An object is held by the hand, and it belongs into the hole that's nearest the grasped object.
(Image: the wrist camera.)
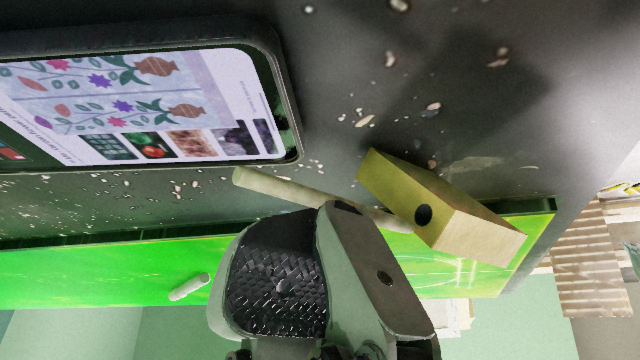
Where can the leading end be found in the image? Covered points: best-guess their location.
(412, 228)
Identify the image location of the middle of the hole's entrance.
(423, 215)
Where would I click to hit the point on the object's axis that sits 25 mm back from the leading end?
(362, 213)
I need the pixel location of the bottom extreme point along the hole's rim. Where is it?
(420, 225)
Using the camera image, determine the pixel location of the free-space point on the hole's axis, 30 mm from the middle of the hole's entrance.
(362, 195)
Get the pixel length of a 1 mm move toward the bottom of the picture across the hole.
2.7
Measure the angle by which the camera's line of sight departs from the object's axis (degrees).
44
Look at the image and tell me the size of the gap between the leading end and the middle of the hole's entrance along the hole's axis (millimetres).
2
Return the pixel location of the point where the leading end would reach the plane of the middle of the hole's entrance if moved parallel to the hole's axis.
(415, 229)
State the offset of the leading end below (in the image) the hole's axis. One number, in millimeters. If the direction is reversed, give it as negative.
6
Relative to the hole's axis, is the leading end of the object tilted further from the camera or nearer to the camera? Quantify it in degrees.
0°
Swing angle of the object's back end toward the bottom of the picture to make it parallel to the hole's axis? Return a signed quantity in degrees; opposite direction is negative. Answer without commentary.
1
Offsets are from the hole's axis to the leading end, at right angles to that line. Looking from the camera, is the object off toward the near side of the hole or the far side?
Far side
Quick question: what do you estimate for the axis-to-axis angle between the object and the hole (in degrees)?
1
